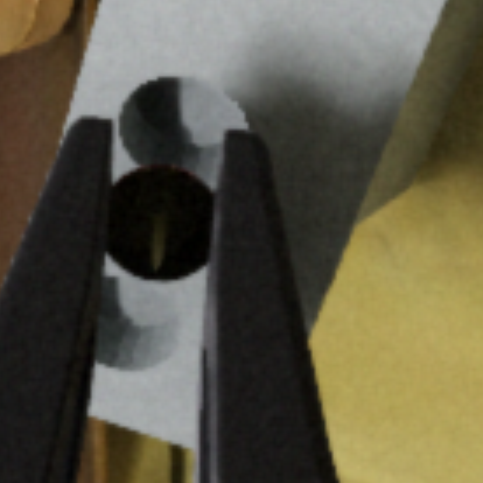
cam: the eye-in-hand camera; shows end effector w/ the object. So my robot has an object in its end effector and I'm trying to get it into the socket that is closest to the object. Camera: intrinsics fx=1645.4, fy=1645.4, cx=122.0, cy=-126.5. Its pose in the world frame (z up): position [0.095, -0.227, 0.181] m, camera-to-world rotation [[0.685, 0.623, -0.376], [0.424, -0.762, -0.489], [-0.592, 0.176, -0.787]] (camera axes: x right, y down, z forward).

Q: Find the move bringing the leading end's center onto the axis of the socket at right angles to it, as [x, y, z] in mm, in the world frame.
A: [-0.1, 0.3, 0.0]

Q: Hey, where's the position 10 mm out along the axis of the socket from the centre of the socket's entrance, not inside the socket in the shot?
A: (165, 198)

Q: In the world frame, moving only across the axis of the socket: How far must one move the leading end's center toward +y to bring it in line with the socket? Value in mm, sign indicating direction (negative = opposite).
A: 0

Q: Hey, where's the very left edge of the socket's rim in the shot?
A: (119, 113)

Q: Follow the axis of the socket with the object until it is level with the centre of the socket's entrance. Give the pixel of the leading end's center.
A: (182, 134)

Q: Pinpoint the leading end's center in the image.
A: (161, 212)

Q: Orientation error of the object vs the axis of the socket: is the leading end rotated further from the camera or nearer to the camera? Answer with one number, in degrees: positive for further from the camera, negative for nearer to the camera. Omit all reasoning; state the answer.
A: 15

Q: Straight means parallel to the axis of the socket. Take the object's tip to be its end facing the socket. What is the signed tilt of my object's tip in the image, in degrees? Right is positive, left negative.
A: -4°

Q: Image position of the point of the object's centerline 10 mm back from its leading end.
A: (156, 264)

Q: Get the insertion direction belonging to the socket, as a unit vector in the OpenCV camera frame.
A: [0.20, -0.45, 0.87]

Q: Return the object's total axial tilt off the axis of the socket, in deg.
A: 16
